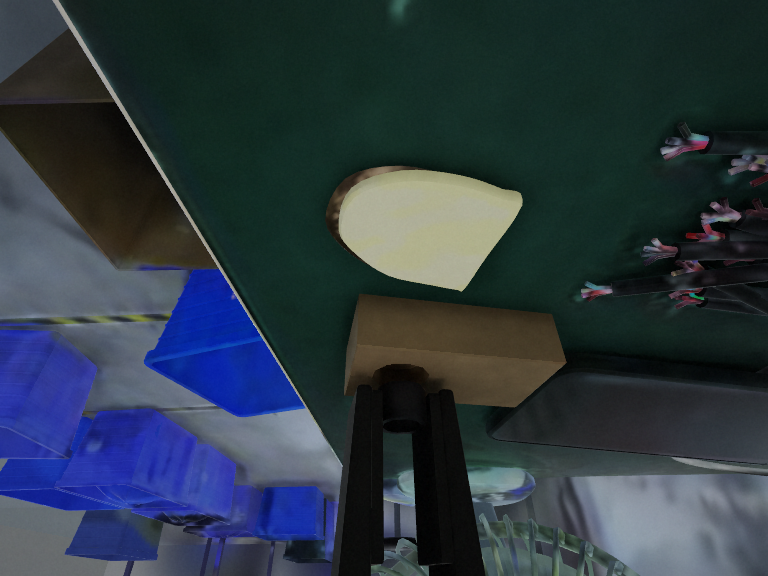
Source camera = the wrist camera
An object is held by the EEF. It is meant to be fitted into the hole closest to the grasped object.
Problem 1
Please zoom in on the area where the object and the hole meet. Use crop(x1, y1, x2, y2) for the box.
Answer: crop(350, 330, 470, 450)
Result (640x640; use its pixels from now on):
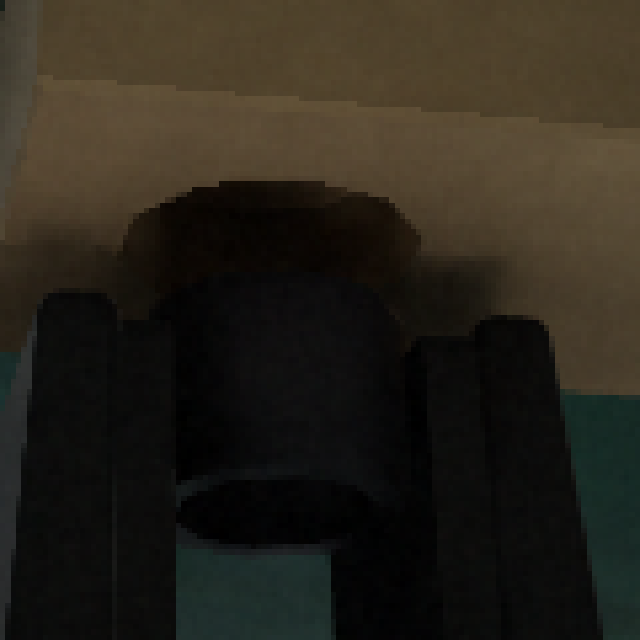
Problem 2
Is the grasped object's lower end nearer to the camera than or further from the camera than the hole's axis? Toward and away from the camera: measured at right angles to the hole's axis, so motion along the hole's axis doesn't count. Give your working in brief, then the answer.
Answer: Leading end at (268, 323), hole at (269, 248)
Gap along the axis ≈ 2.7 mm
Pushed straight in, it lands at (267, 278)
Its miss has a component of 29.8 px further from the camera
Scale that way ≈ 7.64 px/mm
Offset = 29.8 / 7.64 = 3.9 mm
=> Further
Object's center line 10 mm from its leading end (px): (275, 499)
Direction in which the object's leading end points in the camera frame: [-0.02, -0.79, 0.61]
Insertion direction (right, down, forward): [0.00, -0.79, 0.61]
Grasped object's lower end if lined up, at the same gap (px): (271, 294)
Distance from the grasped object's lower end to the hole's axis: 3.9 mm
